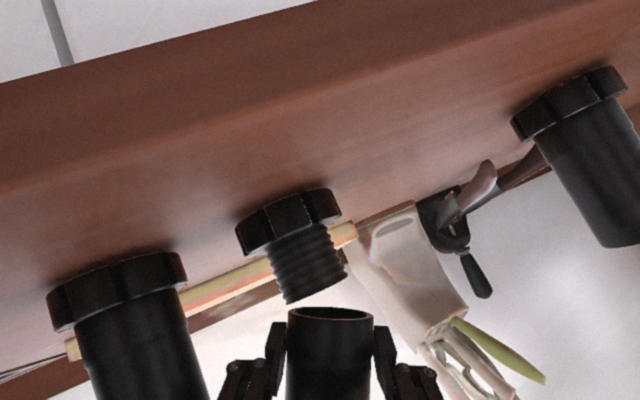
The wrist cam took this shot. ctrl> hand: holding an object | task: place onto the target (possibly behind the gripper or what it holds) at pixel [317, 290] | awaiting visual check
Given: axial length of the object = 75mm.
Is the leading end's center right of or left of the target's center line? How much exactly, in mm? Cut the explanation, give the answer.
right, 1.9 mm

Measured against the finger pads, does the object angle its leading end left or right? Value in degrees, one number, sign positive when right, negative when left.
0

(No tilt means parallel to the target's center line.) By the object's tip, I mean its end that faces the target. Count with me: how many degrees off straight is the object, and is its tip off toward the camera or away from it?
2 degrees, toward the camera.

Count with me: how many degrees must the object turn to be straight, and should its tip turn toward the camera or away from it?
2 degrees, away from the camera.

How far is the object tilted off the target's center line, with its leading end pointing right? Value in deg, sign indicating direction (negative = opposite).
26

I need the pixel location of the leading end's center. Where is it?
[330, 312]

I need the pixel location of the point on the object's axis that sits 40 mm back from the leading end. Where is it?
[327, 397]

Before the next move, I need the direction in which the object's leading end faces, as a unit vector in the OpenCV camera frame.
[0.05, -0.98, 0.17]

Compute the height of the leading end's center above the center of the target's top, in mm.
12.6 mm

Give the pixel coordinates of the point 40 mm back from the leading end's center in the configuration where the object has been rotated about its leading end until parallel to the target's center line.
[364, 391]

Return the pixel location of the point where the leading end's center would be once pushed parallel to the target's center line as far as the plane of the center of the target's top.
[320, 289]
